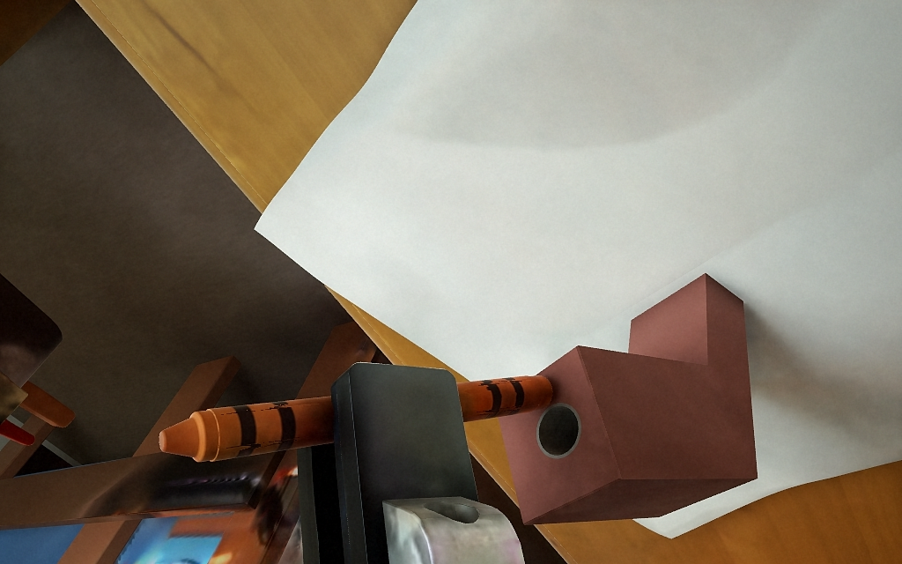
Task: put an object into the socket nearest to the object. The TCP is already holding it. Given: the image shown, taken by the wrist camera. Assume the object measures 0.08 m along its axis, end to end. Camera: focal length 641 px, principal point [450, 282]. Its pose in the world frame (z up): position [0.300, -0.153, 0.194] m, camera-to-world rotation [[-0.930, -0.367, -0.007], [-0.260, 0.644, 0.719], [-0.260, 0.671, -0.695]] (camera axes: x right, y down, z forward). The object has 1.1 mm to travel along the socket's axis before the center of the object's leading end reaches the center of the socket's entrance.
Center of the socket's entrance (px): [557, 430]
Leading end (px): [539, 392]
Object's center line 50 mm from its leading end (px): [343, 418]
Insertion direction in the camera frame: [0.82, 0.16, 0.55]
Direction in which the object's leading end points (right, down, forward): [0.78, 0.01, 0.62]
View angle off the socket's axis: 46°
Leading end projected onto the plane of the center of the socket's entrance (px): [543, 392]
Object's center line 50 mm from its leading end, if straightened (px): [336, 373]

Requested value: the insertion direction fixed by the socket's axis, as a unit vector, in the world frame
[-0.83, 0.29, -0.48]

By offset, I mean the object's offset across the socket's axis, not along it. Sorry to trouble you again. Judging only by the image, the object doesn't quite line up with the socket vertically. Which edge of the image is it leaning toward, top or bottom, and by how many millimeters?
Top, 8.0 mm

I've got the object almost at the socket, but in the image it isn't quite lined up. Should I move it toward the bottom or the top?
bottom

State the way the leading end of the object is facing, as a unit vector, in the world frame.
[-0.74, 0.25, -0.63]

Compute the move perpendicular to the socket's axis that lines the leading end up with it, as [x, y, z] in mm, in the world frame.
[-4.8, -0.1, 8.3]

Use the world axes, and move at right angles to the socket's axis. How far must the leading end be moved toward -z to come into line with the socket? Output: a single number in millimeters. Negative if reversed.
-8.3

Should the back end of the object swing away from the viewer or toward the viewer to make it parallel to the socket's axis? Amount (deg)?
Away, 4°

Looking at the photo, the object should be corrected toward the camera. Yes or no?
Yes

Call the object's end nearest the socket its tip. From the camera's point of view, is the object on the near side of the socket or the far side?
The far side.
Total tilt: 10°
